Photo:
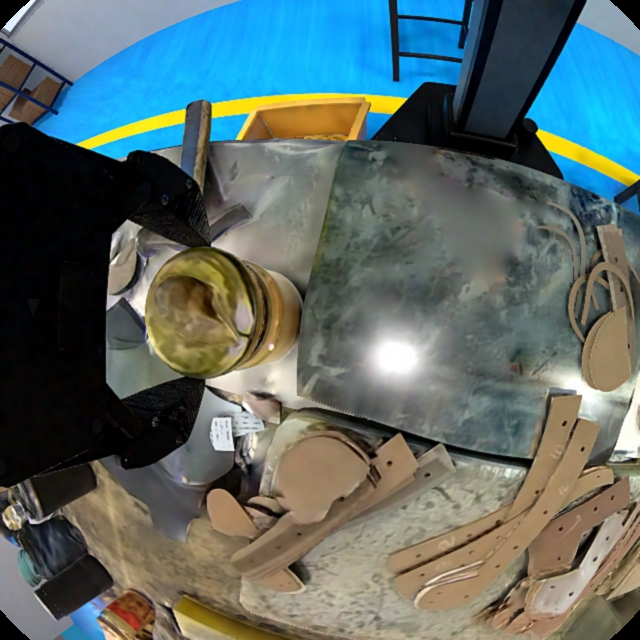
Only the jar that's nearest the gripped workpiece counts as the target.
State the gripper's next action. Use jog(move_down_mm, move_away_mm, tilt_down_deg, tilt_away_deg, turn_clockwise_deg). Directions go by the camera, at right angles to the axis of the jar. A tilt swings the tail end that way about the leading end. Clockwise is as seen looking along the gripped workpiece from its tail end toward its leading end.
jog(0.1, -0.3, 0, 7, 0)
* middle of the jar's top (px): [220, 313]
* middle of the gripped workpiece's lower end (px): [203, 312]
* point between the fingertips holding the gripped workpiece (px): [209, 313]
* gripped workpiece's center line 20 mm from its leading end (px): [187, 311]
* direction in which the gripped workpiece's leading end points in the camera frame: [0.09, 0.00, 1.00]
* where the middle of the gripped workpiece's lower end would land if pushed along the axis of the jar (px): [219, 313]
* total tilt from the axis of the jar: 7°
